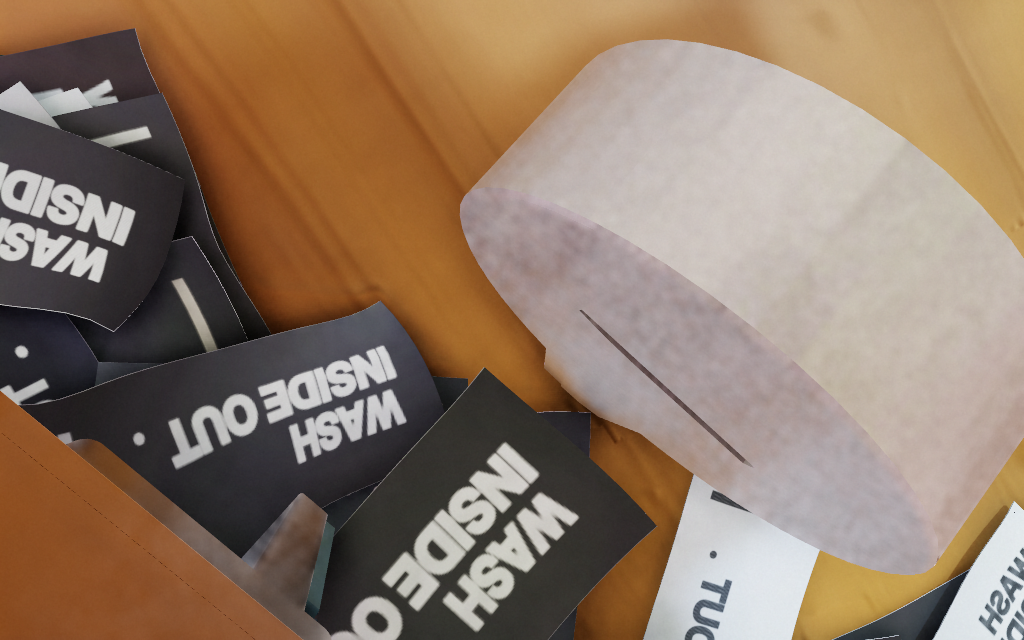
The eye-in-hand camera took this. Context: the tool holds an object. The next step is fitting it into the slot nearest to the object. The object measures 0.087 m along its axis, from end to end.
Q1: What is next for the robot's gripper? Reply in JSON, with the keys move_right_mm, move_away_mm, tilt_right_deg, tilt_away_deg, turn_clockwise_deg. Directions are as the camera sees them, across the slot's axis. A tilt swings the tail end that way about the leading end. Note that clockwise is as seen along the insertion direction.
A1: {"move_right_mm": 6.4, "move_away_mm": 1.0, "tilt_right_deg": 1, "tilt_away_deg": -4, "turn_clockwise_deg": 0}

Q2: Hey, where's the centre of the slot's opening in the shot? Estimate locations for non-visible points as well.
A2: (665, 390)

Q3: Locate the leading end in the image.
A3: (573, 442)

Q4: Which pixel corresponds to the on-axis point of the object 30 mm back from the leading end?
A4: (454, 580)

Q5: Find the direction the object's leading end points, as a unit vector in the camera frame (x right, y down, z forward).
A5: [0.66, -0.74, 0.12]

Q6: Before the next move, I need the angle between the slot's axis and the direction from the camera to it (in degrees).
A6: 76°

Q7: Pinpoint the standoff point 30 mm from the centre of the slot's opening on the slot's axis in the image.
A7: (555, 525)

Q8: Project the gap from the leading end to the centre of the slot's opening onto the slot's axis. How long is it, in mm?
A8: 17.6 mm

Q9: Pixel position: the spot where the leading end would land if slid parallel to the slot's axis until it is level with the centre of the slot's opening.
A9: (637, 365)

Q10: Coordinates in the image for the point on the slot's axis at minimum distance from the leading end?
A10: (602, 468)

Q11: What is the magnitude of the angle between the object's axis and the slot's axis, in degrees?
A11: 4°
